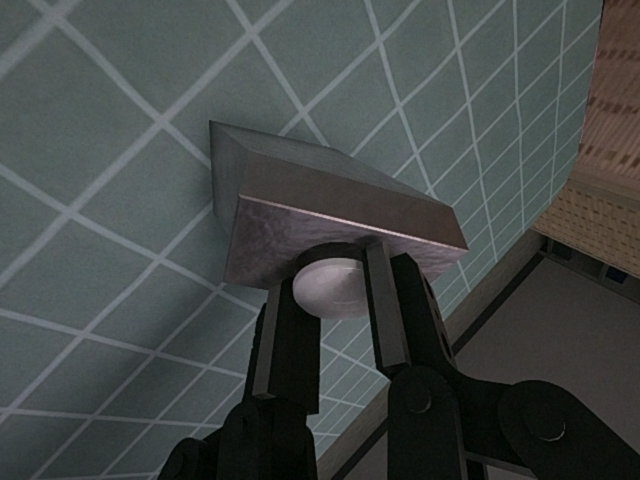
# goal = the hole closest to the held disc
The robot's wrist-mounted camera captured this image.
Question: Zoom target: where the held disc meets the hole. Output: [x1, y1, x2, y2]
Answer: [280, 160, 450, 330]
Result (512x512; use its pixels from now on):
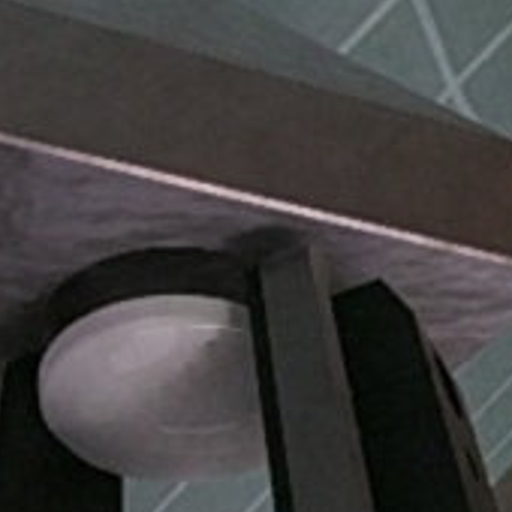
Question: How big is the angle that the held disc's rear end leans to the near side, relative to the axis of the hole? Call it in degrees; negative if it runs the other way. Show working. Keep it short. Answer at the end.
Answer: Leading end at (175, 349)
10 mm back along its center line: (176, 425)
If it were straight, that would be at (179, 429)
The difference has a component of 4.5 px to the near side
At about 4.74 px/mm, that's 4.5 / 4.74 = 0.9 mm
Its rear end leans asin(0.9 / 10) = 5° that way, so its leading end points to the far side
So: 5
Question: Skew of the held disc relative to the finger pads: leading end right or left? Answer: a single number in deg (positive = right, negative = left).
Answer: 0
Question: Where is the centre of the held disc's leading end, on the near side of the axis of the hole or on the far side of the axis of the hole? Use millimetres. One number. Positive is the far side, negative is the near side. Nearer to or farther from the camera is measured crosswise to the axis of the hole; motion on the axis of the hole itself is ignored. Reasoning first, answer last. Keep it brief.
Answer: Leading end at (175, 349), hole at (170, 329)
Gap along the axis ≈ 4.5 mm
Pushed straight in, it lands at (174, 316)
Its miss has a component of 13.2 px to the near side
Scale that way ≈ 5.0 px/mm
Offset = 13.2 / 5.0 = 2.6 mm
So: -2.6
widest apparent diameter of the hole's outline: 261 px
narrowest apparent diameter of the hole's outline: 149 px
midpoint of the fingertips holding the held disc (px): (177, 402)
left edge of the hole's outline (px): (42, 334)
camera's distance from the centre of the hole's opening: 10.9 cm
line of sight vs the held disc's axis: 51°
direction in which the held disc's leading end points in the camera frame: [0.03, -0.70, 0.71]
